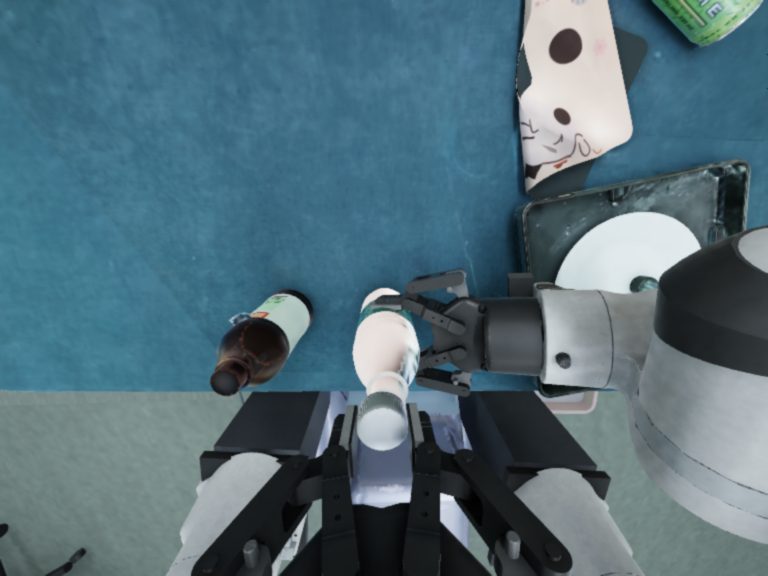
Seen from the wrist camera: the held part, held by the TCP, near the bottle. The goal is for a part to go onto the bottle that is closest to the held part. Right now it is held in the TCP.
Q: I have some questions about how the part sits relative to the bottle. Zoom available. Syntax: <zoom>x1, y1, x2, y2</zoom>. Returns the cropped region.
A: <zoom>320, 350, 420, 450</zoom>
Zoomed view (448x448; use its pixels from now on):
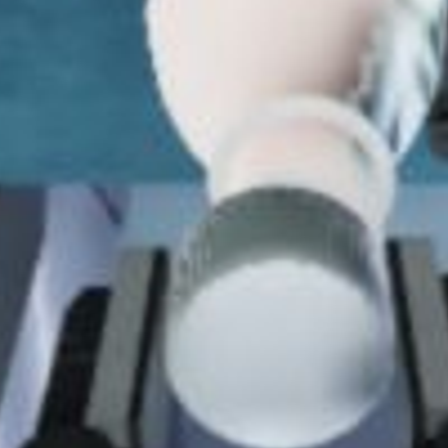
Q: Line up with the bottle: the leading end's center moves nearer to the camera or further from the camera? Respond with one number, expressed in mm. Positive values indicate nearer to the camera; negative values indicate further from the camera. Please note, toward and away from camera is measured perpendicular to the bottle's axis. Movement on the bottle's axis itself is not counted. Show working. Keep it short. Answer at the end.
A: Leading end at (279, 279), bottle at (303, 238)
Gap along the axis ≈ 10.6 mm
Pushed straight on, it lands at (279, 236)
Its miss has a component of 2.4 px nearer to the camera
Scale that way ≈ 5.52 px/mm
Offset = 2.4 / 5.52 = 0.4 mm
Answer: -0.4
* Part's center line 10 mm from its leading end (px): (279, 322)
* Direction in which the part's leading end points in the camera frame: [-0.01, -0.23, 0.97]
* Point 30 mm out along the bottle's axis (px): (307, 371)
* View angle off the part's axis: 35 degrees
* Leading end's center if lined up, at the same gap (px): (304, 281)
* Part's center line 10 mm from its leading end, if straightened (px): (279, 323)
